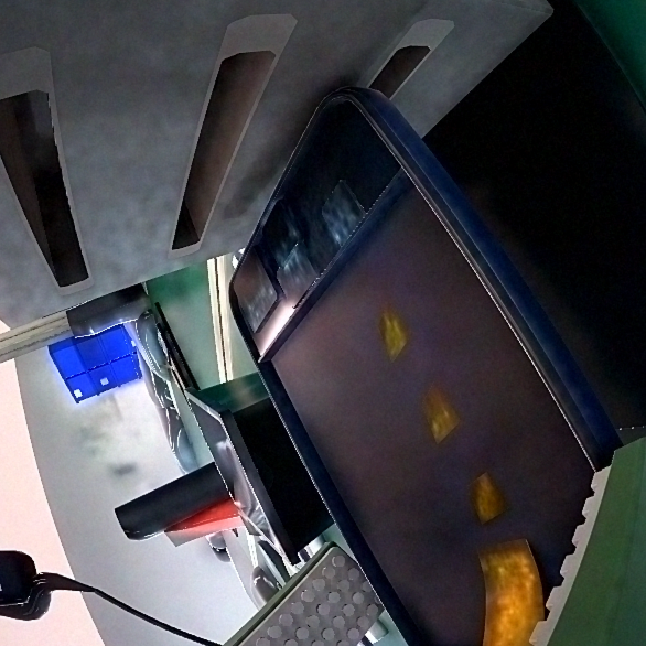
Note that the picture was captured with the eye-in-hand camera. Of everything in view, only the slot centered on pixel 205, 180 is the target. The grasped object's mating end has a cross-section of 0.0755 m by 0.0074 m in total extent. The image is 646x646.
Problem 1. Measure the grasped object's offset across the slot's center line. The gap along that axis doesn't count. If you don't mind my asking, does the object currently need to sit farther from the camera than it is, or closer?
closer
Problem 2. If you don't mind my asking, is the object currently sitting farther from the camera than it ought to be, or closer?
farther
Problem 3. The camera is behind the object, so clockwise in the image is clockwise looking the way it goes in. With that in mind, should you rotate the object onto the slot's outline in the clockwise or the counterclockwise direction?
Rotate it in the counterclockwise direction.
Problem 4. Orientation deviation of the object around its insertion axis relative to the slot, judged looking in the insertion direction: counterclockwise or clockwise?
clockwise
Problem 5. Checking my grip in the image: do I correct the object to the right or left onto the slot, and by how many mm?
Left, 12.5 mm
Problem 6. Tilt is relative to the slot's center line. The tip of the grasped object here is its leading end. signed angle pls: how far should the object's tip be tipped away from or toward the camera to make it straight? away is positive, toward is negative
-14°
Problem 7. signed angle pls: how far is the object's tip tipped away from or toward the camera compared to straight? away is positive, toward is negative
+14°
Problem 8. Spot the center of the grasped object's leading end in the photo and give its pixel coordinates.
(276, 202)
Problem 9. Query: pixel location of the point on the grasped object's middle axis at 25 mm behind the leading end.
(325, 293)
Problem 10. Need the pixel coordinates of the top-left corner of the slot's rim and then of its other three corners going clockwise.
(223, 54), (278, 49), (199, 242), (171, 251)
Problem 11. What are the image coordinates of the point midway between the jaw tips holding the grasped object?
(482, 527)
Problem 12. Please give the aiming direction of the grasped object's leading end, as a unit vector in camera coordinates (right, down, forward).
[-0.46, -0.82, 0.35]
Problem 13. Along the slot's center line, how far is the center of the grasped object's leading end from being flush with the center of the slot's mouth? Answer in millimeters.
7.9 mm
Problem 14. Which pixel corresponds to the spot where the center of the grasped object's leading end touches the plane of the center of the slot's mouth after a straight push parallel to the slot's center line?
(263, 173)
